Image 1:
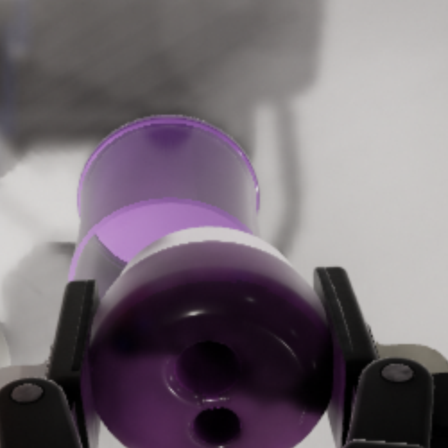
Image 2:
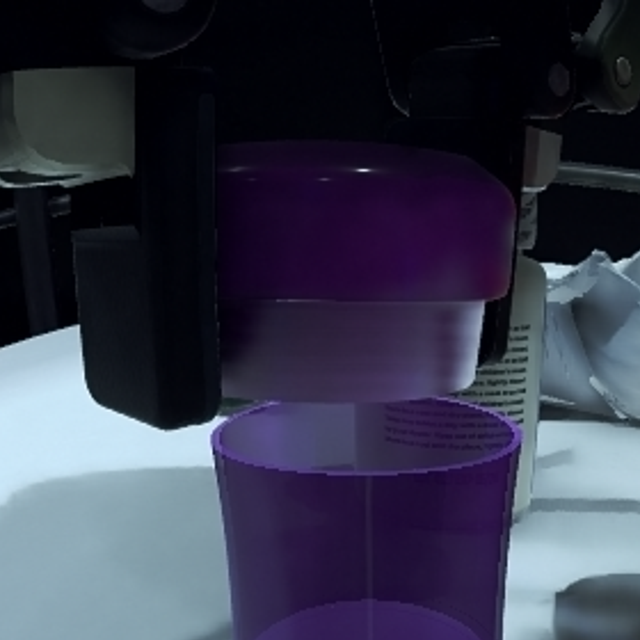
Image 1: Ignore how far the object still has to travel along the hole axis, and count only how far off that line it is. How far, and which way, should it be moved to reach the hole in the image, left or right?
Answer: 7.7 mm left
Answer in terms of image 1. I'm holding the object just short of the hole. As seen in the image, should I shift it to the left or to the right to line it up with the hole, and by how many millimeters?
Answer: To the left, 7.7 mm
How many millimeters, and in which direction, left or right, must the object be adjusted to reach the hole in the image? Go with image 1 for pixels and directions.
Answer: 7.7 mm, left
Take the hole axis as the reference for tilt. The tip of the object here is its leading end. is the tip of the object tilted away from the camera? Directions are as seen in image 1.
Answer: yes
